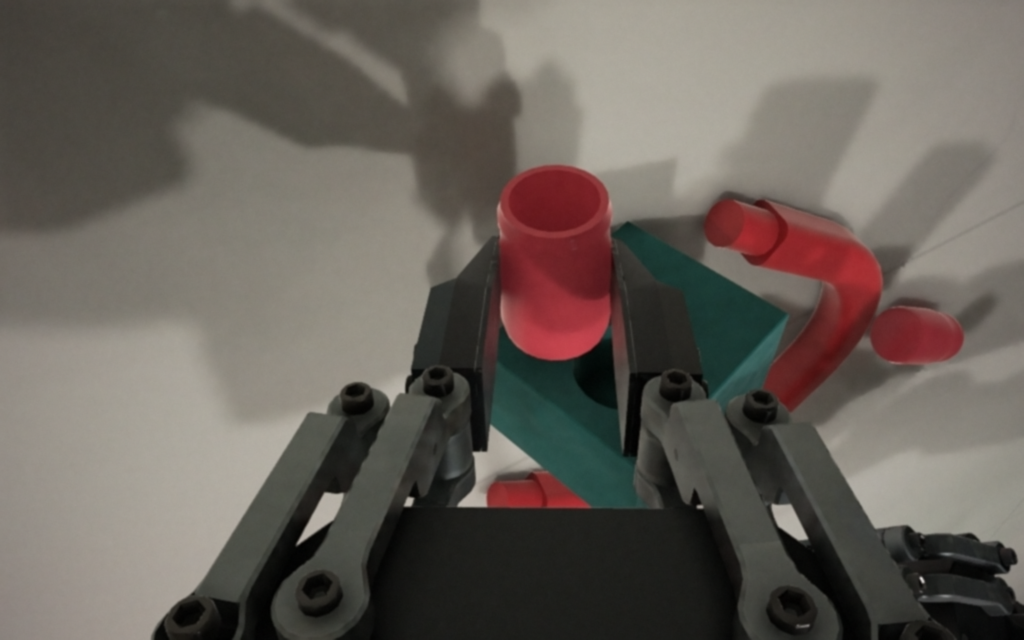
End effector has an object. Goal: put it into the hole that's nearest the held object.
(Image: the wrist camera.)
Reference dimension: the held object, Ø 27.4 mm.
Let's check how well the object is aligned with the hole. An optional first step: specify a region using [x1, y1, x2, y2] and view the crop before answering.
[370, 150, 750, 530]
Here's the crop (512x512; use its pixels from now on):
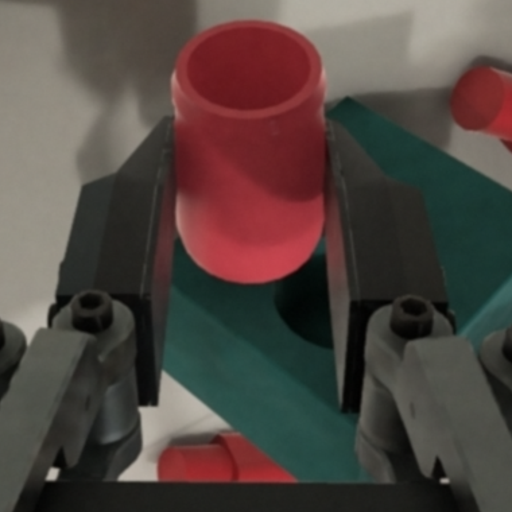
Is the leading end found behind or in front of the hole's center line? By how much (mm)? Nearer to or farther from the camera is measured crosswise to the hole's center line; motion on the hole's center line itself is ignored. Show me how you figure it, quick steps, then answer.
Leading end at [250, 233], hole at [343, 290]
Gap along the axis ≈ 16.7 mm
Pushed straight in, it lands at [250, 284]
Its miss has a component of 1.4 px away from the viewer
Scale that way ≈ 4.01 px/mm
Offset = 1.4 / 4.01 = 0.3 mm
Answer: 0.3 mm behind
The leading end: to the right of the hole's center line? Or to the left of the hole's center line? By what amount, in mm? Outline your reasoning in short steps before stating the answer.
Leading end at [250, 233], hole at [343, 290]
Gap along the axis ≈ 16.7 mm
Pushed straight in, it lands at [250, 284]
Its miss has a component of 92.7 px to the left
Scale that way ≈ 4.95 px/mm
Offset = 92.7 / 4.95 = 18.7 mm
Answer: 18.7 mm left
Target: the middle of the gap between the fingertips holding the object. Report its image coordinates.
[250, 130]
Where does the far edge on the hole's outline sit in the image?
[344, 235]
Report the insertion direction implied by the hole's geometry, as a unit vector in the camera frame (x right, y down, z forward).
[0.05, 0.63, 0.78]
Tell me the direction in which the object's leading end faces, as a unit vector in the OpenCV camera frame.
[0.05, 0.64, 0.77]
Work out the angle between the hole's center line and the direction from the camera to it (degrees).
36
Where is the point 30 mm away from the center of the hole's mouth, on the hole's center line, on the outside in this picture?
[353, 193]
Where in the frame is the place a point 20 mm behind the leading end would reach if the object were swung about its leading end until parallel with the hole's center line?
[249, 162]
